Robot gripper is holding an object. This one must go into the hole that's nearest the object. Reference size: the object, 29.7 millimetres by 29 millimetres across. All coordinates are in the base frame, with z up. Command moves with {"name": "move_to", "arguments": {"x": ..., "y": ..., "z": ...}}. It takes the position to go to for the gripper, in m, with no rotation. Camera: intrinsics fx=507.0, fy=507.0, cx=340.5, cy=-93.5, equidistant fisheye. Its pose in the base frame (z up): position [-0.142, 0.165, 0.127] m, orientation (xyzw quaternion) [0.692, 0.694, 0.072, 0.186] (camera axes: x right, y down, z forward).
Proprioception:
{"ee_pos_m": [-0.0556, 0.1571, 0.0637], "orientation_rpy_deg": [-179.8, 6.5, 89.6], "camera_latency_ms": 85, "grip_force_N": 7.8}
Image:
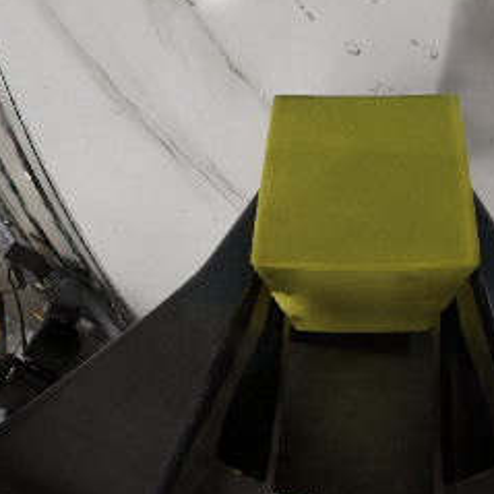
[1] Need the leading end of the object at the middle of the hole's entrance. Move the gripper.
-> {"name": "move_to", "arguments": {"x": -0.0458, "y": 0.1542, "z": 0.0643}}
